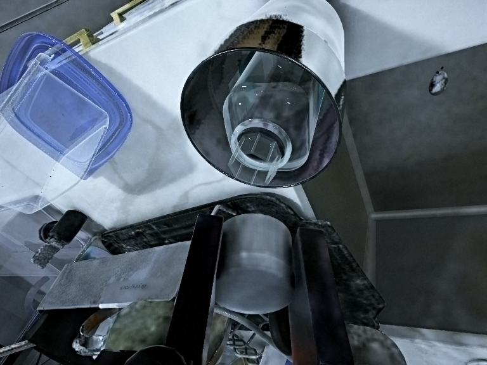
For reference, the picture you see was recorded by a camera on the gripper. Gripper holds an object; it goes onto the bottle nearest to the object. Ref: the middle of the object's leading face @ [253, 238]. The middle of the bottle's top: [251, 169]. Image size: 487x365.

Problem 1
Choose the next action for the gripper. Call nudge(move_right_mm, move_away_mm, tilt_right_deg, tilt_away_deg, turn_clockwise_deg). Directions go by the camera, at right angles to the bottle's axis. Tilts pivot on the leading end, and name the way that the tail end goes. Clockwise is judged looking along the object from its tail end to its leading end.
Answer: nudge(-8.9, -0.7, -12, 9, 0)
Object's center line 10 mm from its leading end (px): [252, 265]
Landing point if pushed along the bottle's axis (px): [273, 179]
